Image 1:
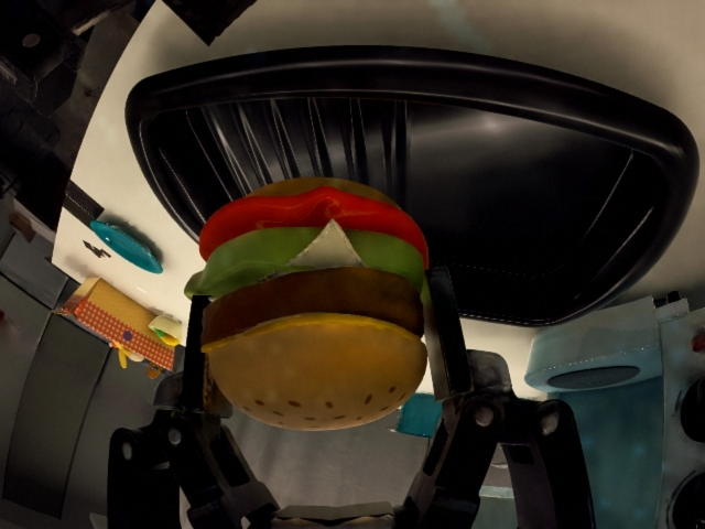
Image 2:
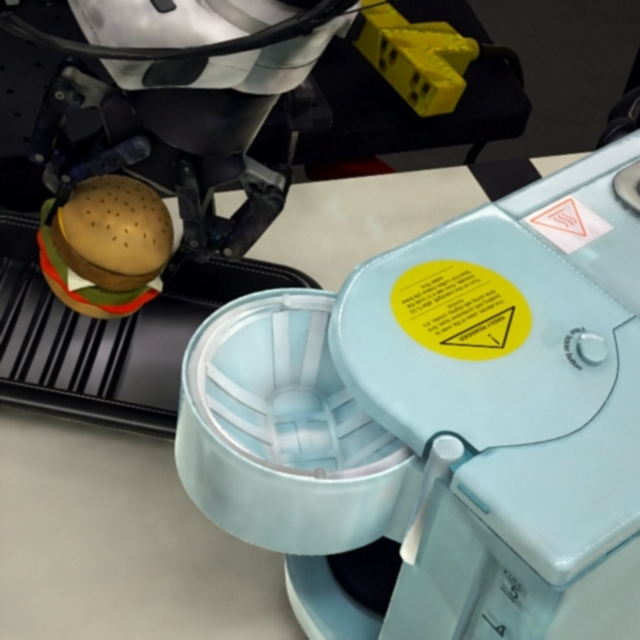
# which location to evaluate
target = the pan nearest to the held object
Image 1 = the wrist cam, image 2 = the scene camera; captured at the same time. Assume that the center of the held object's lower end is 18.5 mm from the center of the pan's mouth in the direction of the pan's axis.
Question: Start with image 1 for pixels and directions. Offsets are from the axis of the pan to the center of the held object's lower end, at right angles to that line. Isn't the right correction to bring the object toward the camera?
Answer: No

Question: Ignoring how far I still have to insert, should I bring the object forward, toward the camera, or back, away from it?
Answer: I should bring it back.

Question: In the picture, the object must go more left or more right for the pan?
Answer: More right

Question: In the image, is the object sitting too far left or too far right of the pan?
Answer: Left

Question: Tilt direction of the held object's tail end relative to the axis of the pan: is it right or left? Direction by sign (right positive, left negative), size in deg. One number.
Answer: 18
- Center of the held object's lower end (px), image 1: (316, 242)
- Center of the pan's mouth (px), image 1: (384, 234)
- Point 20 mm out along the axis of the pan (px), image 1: (374, 275)
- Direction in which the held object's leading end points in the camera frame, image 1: [-0.08, -0.88, 0.47]
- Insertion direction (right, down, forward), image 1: [0.24, -0.83, 0.50]
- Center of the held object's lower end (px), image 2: (93, 272)
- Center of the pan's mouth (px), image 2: (121, 318)
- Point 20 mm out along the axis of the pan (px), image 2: (123, 294)
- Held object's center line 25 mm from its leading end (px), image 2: (107, 247)
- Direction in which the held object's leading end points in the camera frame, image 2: [-0.42, 0.55, 0.72]
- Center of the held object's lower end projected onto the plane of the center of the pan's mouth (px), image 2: (92, 294)
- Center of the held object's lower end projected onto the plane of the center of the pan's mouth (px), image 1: (330, 205)

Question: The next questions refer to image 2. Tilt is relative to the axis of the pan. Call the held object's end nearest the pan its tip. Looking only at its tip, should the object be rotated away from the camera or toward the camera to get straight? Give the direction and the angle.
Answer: Toward the camera, 8°

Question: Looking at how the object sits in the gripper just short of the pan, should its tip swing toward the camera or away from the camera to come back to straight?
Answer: Its tip should swing 8° toward the camera.
